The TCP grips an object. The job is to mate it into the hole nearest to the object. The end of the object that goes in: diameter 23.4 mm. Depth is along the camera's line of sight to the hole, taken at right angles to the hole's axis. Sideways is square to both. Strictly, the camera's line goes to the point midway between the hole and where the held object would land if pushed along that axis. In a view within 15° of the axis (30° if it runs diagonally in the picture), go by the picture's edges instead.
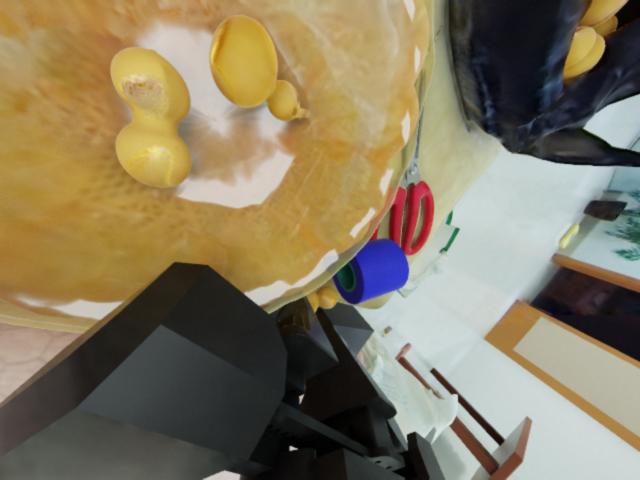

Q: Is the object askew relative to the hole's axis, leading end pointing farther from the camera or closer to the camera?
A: closer
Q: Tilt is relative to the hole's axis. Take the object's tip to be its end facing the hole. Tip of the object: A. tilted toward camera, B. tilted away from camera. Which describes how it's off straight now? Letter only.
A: A
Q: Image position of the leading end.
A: (338, 294)
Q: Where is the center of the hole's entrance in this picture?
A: (345, 275)
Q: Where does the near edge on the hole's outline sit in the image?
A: (352, 272)
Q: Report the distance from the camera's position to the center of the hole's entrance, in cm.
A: 17.2 cm
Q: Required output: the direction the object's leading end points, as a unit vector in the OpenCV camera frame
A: [0.98, -0.14, 0.15]
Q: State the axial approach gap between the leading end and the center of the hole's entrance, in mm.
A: 10 mm
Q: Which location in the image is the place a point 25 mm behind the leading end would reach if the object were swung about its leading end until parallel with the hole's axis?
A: (312, 303)
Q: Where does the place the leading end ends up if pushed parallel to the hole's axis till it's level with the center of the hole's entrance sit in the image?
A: (348, 291)
